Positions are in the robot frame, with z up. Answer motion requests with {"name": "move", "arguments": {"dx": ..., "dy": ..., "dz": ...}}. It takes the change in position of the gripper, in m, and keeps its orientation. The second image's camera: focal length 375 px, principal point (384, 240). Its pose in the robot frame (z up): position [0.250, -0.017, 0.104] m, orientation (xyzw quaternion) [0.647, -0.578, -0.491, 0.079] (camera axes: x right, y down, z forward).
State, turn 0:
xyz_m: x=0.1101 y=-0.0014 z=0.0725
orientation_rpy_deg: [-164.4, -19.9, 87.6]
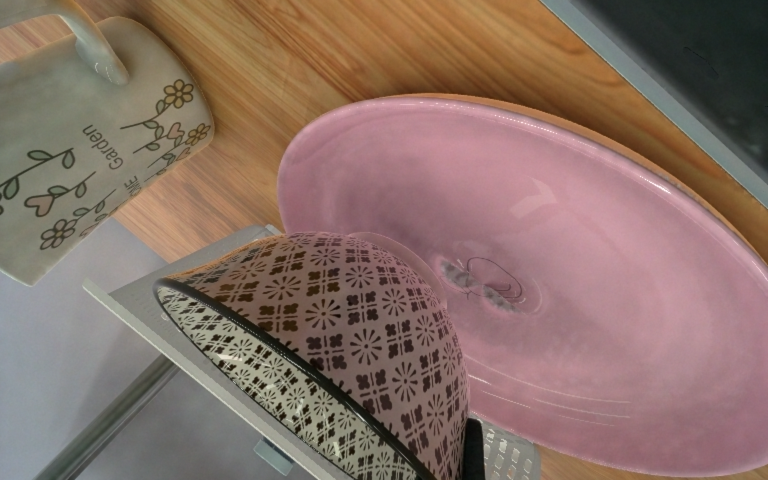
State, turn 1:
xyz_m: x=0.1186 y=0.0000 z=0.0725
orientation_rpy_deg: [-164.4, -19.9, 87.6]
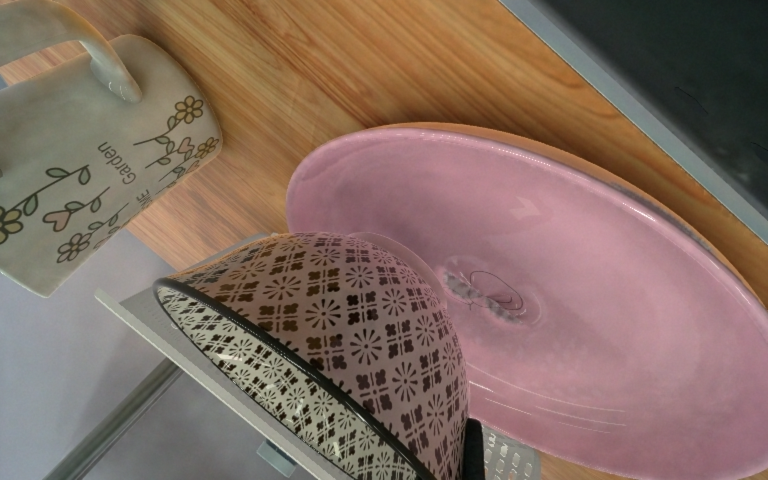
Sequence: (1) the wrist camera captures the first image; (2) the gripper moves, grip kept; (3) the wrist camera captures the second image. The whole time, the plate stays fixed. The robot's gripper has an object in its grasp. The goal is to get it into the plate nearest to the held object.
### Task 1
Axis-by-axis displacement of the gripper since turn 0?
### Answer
x=0.0085 y=0.0014 z=0.0000
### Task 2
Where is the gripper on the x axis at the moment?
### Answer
0.1186 m
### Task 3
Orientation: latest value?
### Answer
[-164.4, -19.9, 87.6]
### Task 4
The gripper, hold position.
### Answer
{"name": "move", "arguments": {"dx": 0.0000, "dy": 0.0000, "dz": 0.0000}}
